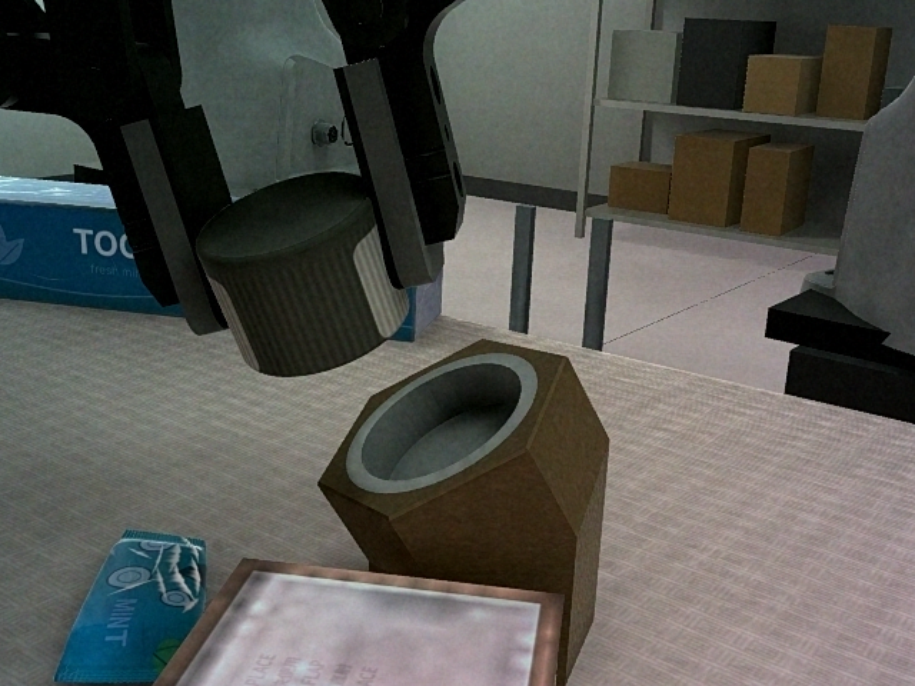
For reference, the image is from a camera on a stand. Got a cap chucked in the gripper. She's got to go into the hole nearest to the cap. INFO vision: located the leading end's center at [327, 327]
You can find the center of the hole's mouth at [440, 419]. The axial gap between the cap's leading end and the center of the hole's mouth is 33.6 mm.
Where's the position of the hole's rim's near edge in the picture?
[465, 457]
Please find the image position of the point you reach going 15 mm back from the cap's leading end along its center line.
[298, 253]
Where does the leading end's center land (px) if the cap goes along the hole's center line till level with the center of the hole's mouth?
[415, 469]
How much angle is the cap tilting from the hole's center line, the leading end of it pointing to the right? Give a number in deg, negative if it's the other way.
-10
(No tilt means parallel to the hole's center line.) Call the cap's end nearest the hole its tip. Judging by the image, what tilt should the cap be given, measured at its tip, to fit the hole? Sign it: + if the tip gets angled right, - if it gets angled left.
10°
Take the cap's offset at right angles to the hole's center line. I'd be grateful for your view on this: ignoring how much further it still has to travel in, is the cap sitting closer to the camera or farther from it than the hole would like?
closer
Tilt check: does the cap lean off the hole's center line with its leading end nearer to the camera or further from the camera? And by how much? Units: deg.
Further, 7°
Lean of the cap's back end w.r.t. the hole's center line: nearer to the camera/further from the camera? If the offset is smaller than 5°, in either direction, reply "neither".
Nearer
